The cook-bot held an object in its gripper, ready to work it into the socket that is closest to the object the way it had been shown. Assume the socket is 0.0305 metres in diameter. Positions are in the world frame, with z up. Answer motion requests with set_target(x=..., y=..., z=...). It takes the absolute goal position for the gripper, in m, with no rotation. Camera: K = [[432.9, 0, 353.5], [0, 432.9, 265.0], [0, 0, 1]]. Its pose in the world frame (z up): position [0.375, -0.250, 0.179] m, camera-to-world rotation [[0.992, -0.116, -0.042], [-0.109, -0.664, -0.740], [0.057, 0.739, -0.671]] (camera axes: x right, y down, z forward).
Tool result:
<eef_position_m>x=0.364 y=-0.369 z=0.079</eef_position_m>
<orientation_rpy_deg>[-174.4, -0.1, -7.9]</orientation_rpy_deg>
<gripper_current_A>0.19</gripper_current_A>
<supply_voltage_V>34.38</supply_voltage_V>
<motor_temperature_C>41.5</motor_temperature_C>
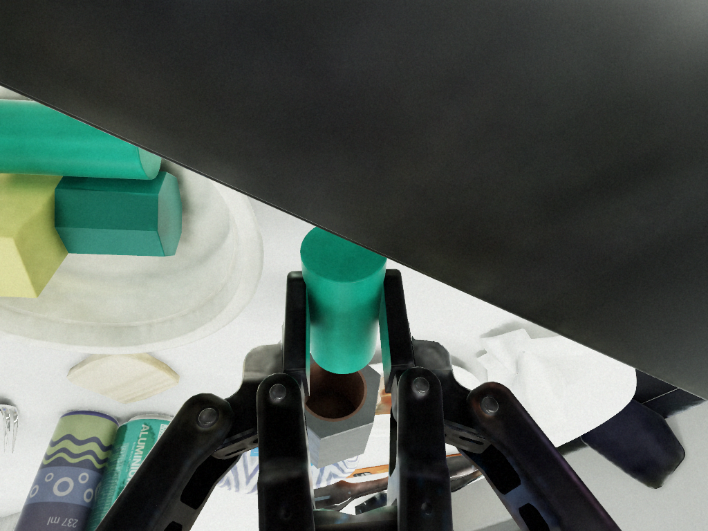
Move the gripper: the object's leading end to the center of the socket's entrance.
set_target(x=0.355, y=-0.404, z=0.081)
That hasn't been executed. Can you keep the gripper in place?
set_target(x=0.364, y=-0.369, z=0.079)
